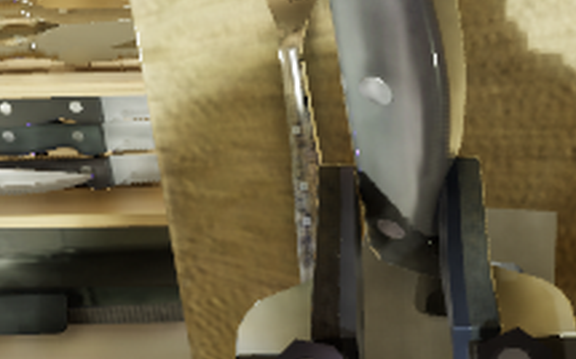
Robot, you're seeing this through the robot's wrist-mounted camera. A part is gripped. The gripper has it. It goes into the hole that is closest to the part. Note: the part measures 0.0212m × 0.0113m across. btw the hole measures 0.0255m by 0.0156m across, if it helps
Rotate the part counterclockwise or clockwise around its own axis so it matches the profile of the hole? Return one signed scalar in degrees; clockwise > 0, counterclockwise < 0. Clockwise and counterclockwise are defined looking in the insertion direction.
-12
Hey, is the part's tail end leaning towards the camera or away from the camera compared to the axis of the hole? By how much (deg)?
0°
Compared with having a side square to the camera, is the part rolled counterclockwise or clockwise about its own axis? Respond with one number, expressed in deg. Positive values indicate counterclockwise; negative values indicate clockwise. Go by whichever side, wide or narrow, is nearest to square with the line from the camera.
-25
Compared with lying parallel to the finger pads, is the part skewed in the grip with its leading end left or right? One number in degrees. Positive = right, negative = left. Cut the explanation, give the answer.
+2
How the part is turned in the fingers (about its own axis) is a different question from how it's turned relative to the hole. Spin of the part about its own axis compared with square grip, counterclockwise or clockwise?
clockwise
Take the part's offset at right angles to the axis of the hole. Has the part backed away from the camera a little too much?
Yes
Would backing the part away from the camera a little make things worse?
Yes
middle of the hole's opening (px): (469, 288)
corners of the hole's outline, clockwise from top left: (421, 256), (525, 263), (521, 322), (411, 314)
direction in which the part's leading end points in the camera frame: [0.00, 0.64, 0.77]
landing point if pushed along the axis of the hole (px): (425, 282)
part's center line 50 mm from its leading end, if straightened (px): (386, 101)
